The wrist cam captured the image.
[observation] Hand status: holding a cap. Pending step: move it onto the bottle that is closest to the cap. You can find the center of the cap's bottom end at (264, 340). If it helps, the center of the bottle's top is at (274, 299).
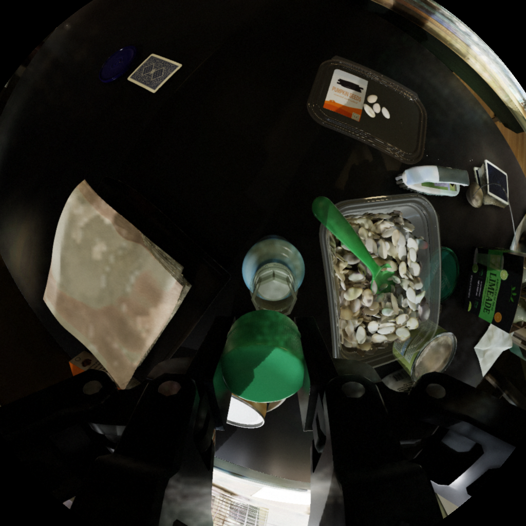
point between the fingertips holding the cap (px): (264, 338)
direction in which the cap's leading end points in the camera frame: [0.03, -0.26, 0.97]
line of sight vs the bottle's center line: 19 deg
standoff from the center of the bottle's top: 26.7 mm
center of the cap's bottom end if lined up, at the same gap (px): (274, 324)
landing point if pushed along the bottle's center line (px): (266, 312)
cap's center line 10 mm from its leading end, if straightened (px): (263, 356)
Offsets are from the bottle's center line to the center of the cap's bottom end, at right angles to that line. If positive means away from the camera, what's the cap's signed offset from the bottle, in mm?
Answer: +6.4 mm
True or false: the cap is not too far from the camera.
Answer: False
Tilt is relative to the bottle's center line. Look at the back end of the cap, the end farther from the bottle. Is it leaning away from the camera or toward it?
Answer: Away
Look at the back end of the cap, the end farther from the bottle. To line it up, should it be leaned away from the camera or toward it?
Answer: Toward it
